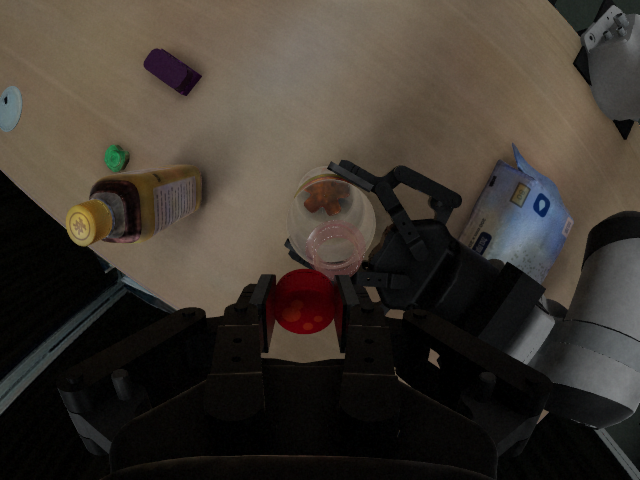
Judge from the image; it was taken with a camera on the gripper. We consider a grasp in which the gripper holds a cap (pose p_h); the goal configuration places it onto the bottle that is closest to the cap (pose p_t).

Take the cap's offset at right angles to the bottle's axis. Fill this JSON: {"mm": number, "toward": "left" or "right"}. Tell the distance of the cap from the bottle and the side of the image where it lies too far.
{"mm": 17.7, "toward": "left"}
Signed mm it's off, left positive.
17.7 mm
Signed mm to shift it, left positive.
-17.7 mm
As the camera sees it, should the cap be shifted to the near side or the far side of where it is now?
the near side
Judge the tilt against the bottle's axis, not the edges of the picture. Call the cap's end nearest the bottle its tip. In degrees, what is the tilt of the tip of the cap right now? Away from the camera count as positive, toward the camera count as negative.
-12°
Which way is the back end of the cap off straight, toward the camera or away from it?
Away from the camera, by 12°.
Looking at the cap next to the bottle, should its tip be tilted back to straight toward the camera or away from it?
Its tip should be tilted back away from the camera.
